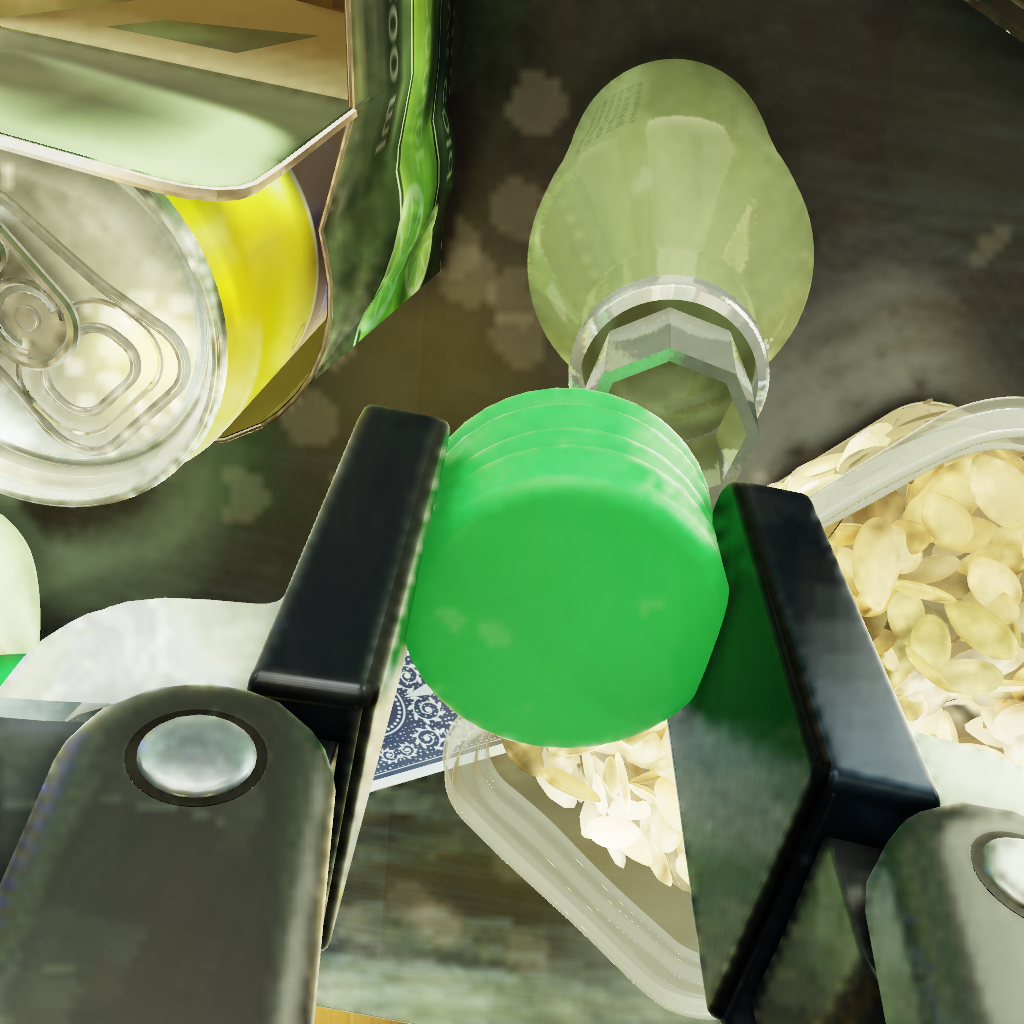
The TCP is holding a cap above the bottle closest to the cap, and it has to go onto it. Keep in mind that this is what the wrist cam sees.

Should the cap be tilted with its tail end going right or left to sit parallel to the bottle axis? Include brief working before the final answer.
Leading end at (564, 512)
10 mm back along its center line: (563, 571)
If it were straight, that would be at (553, 570)
The difference has a component of 10.2 px right
At about 12.13 px/mm, that's 10.2 / 12.13 = 0.8 mm
Its tail end leans asin(0.8 / 10) = 5° that way, so its leading end points left
Final answer: left
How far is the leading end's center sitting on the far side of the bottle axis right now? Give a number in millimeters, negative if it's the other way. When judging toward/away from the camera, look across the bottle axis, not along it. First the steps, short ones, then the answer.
Leading end at (564, 512), bottle at (667, 434)
Gap along the axis ≈ 28.1 mm
Pushed straight on, it lands at (585, 394)
Its miss has a component of 33.5 px towards the camera
Scale that way ≈ 8.08 px/mm
Offset = 33.5 / 8.08 = 4.1 mm
Final answer: -4.1
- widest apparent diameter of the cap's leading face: 281 px
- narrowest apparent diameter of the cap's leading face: 245 px
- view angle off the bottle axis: 24°
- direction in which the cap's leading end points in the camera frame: [0.05, -0.49, 0.87]
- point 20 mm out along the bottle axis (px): (667, 518)
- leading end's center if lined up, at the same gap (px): (667, 561)
